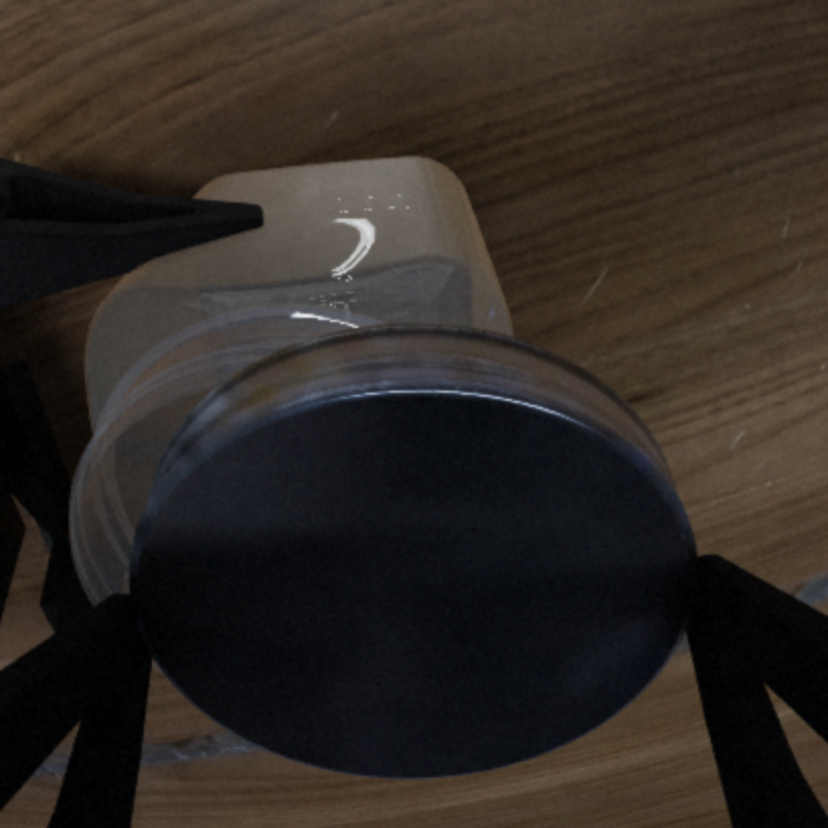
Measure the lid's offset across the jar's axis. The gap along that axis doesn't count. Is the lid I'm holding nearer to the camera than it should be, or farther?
It's nearer than it should be.
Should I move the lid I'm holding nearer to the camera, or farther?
I should move it farther.
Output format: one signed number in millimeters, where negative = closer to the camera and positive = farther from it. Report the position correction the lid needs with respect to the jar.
6.9
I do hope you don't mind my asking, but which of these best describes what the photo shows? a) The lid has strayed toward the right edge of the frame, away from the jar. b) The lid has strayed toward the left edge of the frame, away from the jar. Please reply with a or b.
a
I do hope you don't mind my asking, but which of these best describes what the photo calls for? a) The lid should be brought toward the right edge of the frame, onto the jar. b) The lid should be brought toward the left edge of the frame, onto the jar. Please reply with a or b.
b
